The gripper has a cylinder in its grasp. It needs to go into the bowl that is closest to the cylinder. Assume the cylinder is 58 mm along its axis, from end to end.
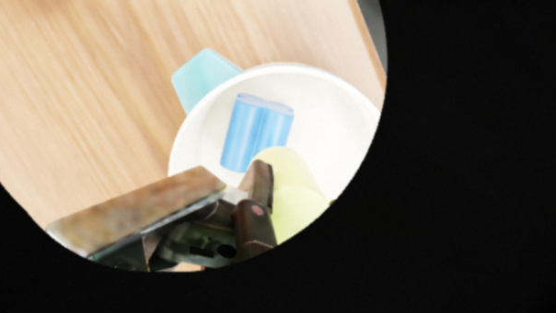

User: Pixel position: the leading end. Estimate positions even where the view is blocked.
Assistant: [278, 176]
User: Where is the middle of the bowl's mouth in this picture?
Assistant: [285, 186]
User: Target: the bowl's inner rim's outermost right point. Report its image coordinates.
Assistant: [396, 184]
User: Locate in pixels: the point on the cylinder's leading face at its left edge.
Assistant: [246, 178]
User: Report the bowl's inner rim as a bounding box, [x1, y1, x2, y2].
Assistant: [173, 72, 396, 284]
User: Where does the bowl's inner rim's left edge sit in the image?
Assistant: [173, 188]
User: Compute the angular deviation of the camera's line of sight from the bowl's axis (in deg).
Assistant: 19.0
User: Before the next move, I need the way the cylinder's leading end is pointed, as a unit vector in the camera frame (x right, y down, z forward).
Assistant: [-0.11, -0.34, 0.93]
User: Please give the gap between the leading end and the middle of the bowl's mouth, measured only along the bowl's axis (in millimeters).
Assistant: 29.4
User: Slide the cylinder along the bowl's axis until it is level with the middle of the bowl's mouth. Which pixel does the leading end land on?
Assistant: [278, 159]
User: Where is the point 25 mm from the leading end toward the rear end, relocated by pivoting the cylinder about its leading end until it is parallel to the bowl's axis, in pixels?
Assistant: [278, 194]
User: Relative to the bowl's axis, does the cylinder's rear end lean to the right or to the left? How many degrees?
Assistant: 5.4° right
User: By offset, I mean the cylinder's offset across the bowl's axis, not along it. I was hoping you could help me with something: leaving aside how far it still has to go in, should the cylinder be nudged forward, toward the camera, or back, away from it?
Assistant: back
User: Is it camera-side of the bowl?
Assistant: Yes.
